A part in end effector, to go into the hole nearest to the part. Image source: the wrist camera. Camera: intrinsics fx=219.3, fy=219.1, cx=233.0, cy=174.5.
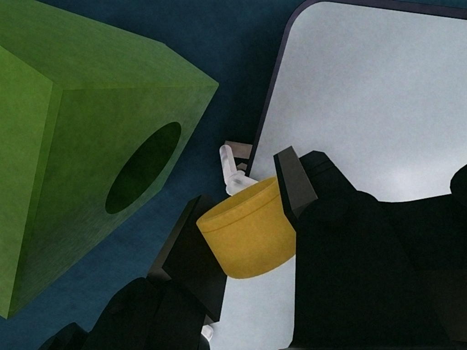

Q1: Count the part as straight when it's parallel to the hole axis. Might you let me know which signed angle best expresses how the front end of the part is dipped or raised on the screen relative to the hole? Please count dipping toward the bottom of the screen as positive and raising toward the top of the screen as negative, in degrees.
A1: -26°

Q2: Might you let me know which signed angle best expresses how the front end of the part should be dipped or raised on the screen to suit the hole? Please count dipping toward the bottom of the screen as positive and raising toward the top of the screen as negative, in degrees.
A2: +26°

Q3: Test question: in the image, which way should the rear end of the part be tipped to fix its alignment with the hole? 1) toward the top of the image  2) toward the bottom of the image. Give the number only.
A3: 1

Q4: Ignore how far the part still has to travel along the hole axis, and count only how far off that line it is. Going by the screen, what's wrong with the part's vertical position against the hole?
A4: It's high

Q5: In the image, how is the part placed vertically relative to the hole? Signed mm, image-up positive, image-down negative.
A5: +8.4 mm

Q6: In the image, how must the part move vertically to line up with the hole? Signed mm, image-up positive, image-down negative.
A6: -8.4 mm
